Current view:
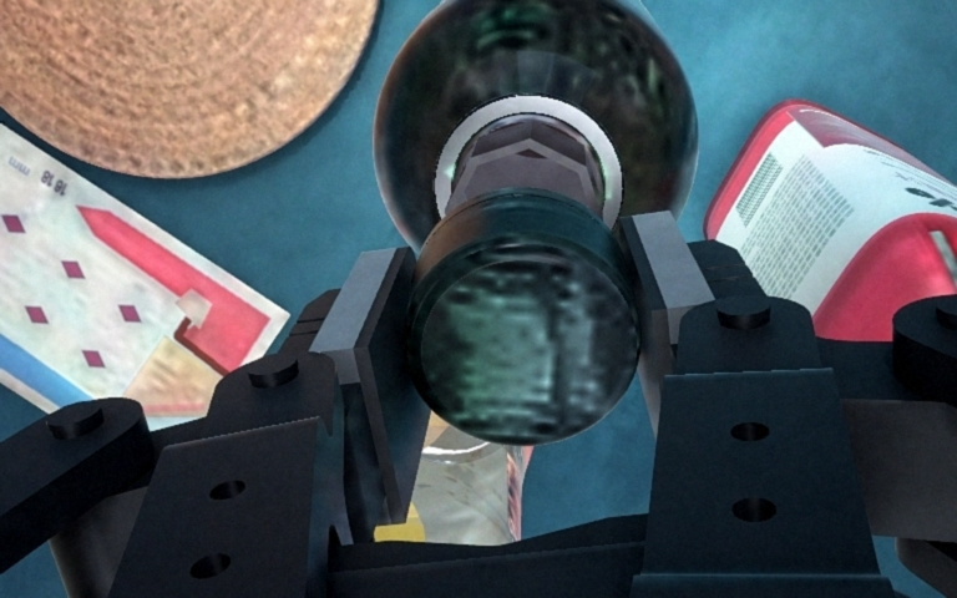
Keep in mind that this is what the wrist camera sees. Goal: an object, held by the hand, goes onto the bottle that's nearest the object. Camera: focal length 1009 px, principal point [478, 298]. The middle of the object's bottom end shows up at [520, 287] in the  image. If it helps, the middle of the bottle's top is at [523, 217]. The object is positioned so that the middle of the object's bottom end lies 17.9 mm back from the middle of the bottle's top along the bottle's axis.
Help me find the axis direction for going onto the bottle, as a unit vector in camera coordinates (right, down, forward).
[0.08, -0.35, 0.93]
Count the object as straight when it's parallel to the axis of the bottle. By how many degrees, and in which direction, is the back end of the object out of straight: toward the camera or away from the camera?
4°, away from the camera
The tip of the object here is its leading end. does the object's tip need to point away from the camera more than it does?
yes
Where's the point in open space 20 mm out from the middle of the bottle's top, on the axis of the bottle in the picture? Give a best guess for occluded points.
[517, 259]
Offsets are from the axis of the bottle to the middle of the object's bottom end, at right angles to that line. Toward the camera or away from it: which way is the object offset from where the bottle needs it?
Away
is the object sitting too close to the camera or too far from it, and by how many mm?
too far from the camera, 4.6 mm
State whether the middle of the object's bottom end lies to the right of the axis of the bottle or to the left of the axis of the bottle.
right
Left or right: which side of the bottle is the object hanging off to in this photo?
right
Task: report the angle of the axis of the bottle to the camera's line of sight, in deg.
16
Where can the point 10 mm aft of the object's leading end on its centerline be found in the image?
[521, 320]
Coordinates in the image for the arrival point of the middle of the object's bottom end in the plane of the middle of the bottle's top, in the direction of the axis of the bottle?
[525, 247]
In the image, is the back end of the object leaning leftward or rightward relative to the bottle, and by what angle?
Rightward, 3°
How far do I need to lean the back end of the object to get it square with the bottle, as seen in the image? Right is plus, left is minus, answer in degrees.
-3°
